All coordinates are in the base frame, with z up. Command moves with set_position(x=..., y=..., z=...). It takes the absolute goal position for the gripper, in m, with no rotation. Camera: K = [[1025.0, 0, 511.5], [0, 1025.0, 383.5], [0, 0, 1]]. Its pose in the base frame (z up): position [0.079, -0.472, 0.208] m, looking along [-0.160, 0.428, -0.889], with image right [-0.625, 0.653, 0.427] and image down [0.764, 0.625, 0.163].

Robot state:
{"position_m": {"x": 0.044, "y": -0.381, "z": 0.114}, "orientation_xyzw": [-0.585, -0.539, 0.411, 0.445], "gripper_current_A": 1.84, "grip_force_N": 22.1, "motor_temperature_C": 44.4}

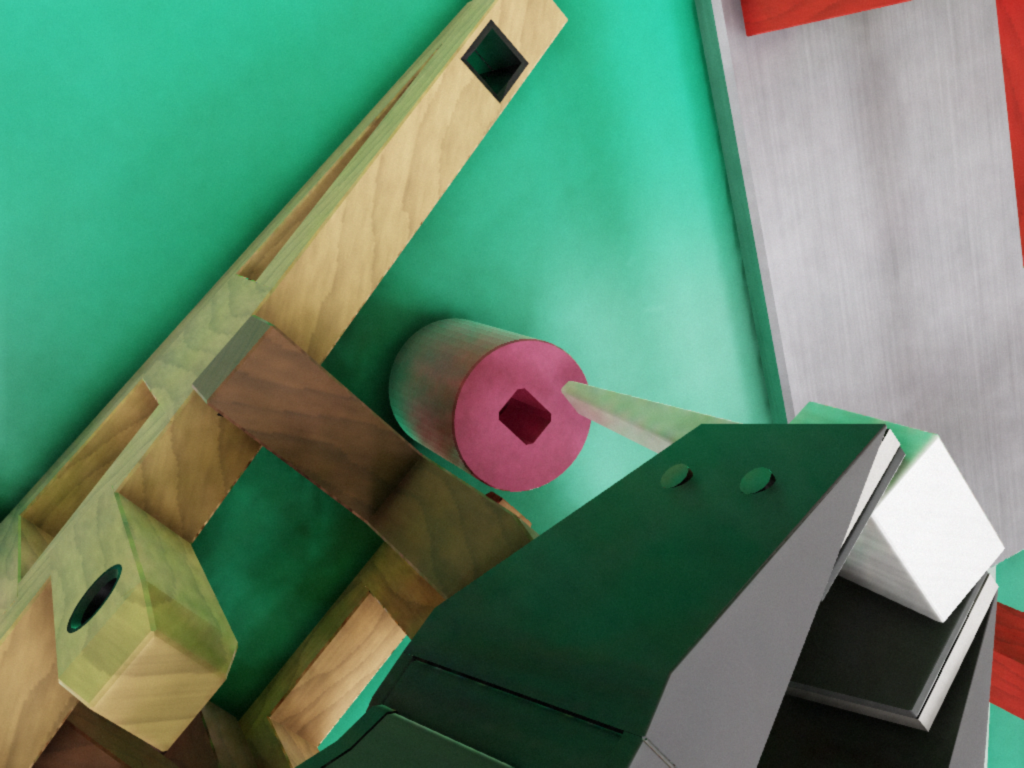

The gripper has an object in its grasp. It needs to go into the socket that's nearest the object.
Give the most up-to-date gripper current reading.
1.84 A
